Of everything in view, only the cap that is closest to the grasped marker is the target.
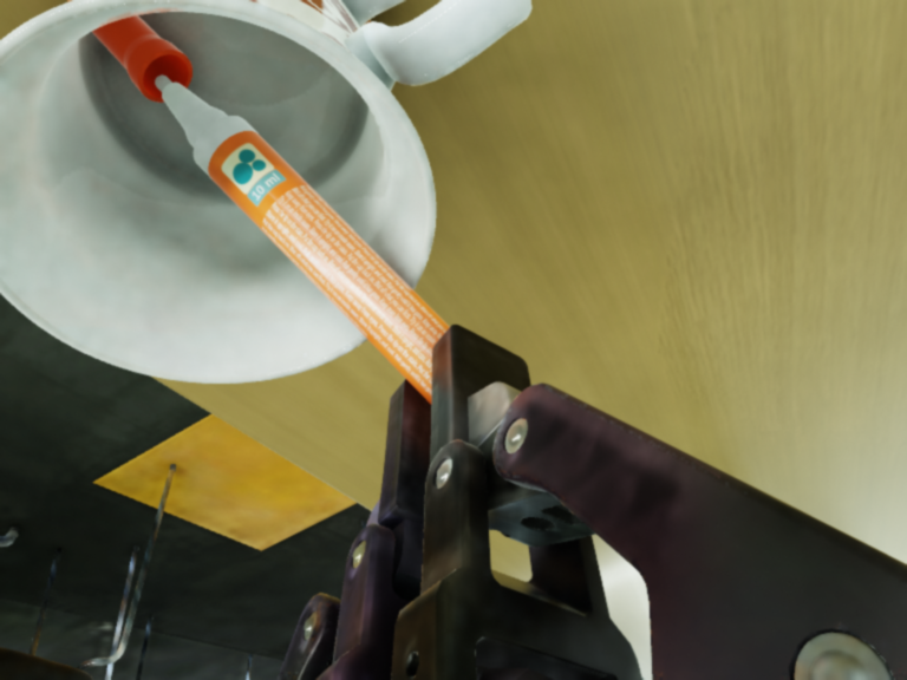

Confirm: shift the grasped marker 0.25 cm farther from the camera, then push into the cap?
Not yet. Swing the grasped marker's rear end 4 deg closer to the camera, pivoting on its leading end. Then make that move, and push it straight in.
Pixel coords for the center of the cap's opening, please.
(166, 77)
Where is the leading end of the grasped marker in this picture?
(159, 79)
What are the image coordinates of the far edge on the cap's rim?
(180, 91)
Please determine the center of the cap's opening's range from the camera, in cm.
18.6 cm
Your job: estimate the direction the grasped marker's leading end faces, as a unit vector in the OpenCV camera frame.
[-0.70, -0.70, 0.12]
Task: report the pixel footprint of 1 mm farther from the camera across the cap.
3.2
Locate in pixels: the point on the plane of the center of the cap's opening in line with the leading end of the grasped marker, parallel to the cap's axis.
(155, 75)
